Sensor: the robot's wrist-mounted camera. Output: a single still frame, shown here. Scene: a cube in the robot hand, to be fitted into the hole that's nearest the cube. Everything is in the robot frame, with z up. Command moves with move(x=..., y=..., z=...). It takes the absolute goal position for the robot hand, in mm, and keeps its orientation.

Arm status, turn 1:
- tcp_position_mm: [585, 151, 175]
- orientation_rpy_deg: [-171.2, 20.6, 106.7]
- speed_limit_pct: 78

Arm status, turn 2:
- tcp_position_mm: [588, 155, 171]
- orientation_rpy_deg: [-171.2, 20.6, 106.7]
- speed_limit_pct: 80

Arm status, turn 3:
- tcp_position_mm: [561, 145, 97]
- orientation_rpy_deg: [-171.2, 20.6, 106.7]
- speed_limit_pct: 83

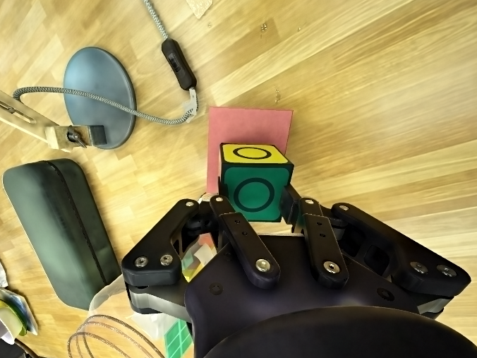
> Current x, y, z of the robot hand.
[561, 145, 97]
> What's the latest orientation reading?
[-171.2, 20.6, 106.7]
